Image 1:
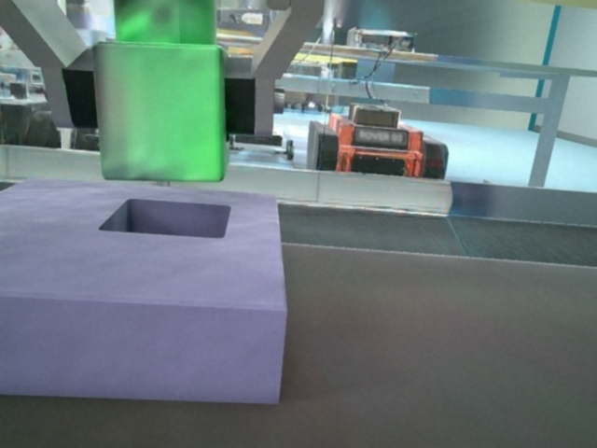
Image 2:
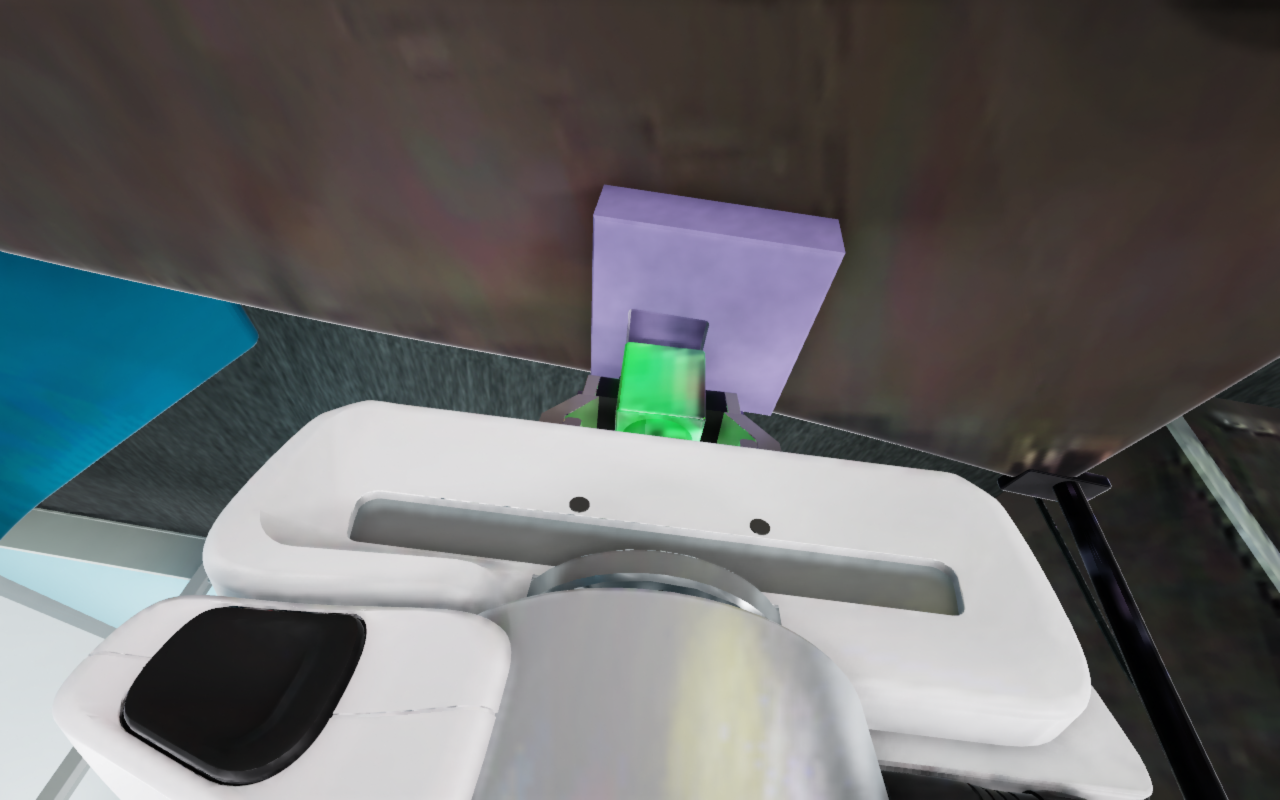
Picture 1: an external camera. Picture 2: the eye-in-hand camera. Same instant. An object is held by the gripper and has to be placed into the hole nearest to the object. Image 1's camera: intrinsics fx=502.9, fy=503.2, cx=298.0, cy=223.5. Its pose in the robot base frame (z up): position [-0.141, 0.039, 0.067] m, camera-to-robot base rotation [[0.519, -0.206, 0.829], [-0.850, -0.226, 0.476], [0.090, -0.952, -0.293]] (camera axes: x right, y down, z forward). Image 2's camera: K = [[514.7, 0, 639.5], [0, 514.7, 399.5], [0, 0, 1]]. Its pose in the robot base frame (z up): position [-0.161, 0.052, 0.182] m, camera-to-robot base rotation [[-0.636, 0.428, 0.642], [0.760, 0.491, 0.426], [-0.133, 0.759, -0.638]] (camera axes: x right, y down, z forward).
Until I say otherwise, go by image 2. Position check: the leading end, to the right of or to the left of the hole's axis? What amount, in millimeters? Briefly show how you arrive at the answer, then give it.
Leading end at (661, 371), hole at (664, 344)
Gap along the axis ≈ 12.8 mm
Pushed straight in, it lands at (664, 350)
Its miss has a component of 1.2 px right
Scale that way ≈ 2.32 px/mm
Offset = 1.2 / 2.32 = 0.5 mm
Answer: Right, 0.5 mm
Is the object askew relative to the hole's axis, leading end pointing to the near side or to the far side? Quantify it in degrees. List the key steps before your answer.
Leading end at (661, 371)
30 mm back along its center line: (657, 429)
If it were straight, that would be at (653, 428)
The difference has a component of 0.9 px to the far side
At about 1.57 px/mm, that's 0.9 / 1.57 = 0.6 mm
Its rear end leans asin(0.6 / 30) = 1° that way, so its leading end points to the near side
Answer: Near side, 1°
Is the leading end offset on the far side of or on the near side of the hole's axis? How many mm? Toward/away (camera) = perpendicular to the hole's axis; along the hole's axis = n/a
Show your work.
Image 2: leading end at (661, 371), hole at (664, 344)
Image 1: leading end at (172, 171), hole at (171, 216)
Let g be the gap along the axis, d the offset away from image 2's camera, and s the offset to the right in image 2
s ≈ 0.5 mm
In image 2 it looks 11.4 mm out along the axis: 0.69 g + 0.72 d = 11.4
In image 1 it looks 13.3 mm out along the axis: 0.96 g + 0.29 d + 0.04 s = 13.3
Solving: g = 12.7 mm, d = 3.6 mm
Answer: Far side, 3.6 mm
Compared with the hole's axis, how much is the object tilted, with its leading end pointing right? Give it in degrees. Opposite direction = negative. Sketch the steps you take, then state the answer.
Leading end at (661, 371)
30 mm back along its center line: (657, 429)
If it were straight, that would be at (653, 428)
The difference has a component of 4.6 px right
At about 2.63 px/mm, that's 4.6 / 2.63 = 1.7 mm
Its rear end leans asin(1.7 / 30) = 3° that way, so its leading end points left
Answer: -3
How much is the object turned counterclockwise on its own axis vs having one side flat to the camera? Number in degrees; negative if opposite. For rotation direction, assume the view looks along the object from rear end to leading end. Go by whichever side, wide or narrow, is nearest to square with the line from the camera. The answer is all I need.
-3
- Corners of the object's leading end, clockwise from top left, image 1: (99, 181), (129, 161), (230, 163), (224, 183)
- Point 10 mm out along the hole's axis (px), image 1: (172, 183)
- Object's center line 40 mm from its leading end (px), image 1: (166, 25)
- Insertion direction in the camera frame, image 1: [-0.09, 0.95, 0.29]
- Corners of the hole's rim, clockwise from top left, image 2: (628, 308), (710, 320), (696, 376), (623, 365)
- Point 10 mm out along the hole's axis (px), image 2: (662, 360)
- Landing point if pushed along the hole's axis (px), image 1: (171, 213)
